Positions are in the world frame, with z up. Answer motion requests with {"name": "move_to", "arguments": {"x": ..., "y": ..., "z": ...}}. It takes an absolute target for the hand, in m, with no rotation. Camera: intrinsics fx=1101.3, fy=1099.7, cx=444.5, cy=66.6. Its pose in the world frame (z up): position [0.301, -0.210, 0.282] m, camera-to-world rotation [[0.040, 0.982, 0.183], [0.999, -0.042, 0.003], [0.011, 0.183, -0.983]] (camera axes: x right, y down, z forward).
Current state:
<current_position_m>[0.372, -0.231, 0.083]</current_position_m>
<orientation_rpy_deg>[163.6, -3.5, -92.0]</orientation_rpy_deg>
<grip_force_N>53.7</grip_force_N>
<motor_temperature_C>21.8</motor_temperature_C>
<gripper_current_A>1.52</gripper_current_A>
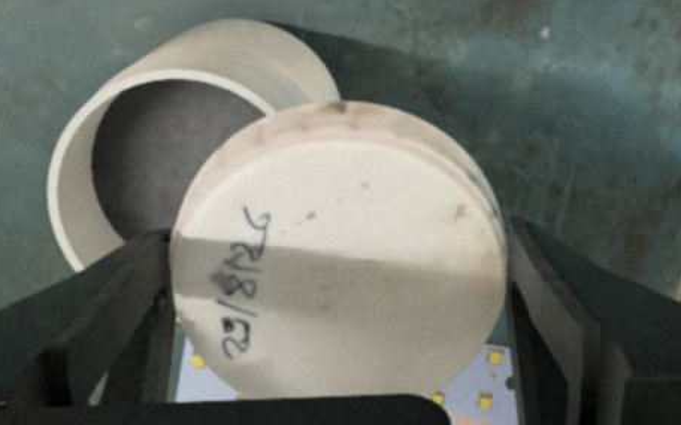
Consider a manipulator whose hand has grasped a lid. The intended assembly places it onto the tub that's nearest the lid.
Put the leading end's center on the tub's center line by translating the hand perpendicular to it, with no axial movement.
{"name": "move_to", "arguments": {"x": 0.364, "y": -0.263, "z": 0.083}}

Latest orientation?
[163.6, -3.5, -92.0]
